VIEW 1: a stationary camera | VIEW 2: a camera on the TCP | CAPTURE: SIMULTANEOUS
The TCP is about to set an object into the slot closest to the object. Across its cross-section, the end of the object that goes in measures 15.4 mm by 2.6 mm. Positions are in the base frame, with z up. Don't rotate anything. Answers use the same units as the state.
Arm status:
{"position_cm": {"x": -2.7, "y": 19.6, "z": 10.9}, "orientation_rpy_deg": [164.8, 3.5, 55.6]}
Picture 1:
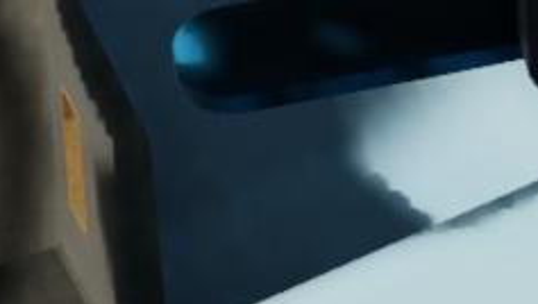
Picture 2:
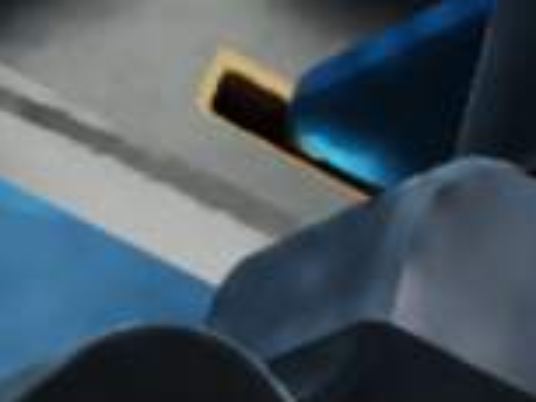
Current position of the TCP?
{"x": -2.7, "y": 19.6, "z": 10.9}

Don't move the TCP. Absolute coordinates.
{"x": -2.7, "y": 19.6, "z": 10.9}
